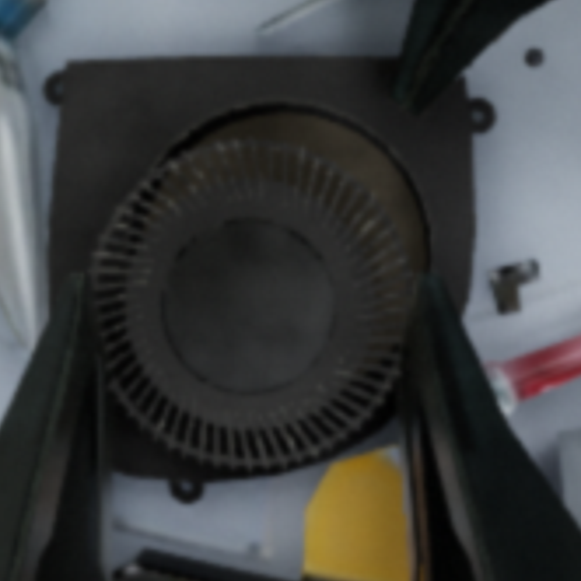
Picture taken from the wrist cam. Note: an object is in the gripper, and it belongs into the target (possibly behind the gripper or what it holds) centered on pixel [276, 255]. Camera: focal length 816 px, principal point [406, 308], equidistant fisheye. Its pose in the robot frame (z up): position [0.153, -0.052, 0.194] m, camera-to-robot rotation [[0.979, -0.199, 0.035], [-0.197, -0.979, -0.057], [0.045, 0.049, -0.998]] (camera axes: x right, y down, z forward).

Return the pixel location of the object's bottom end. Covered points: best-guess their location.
[249, 305]

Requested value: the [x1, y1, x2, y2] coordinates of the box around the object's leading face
[89, 140, 412, 464]

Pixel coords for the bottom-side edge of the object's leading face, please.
[253, 464]

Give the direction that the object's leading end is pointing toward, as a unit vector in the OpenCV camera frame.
[-0.15, -0.09, 0.98]

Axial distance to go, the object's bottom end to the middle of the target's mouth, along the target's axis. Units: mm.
Can't tell exactly when looking along the axis: roughly 0 to 15 mm. A side view would help.

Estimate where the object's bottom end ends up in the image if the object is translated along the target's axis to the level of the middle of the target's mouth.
[259, 302]

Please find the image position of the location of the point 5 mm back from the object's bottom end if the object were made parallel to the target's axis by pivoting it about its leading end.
[245, 306]

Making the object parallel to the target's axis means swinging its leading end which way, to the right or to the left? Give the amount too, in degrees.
6 deg right

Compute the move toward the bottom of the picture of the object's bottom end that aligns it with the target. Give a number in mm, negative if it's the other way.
-9.2

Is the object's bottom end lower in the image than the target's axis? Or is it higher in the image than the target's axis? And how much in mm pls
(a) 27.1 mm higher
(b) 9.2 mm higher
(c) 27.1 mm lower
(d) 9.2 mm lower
d

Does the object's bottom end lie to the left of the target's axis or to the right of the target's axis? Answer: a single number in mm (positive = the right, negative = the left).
-3.5

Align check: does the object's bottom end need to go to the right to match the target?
Yes

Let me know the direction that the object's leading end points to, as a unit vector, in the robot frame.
[-0.10, 0.06, -0.99]

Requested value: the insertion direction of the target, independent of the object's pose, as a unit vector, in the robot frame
[0.00, 0.00, -1.00]

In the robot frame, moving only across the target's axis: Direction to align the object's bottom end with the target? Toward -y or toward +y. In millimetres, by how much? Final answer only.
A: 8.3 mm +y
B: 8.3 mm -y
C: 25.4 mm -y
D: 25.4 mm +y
A

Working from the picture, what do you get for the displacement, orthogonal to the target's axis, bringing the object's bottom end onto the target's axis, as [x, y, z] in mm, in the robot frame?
[5.2, 8.3, 0.0]
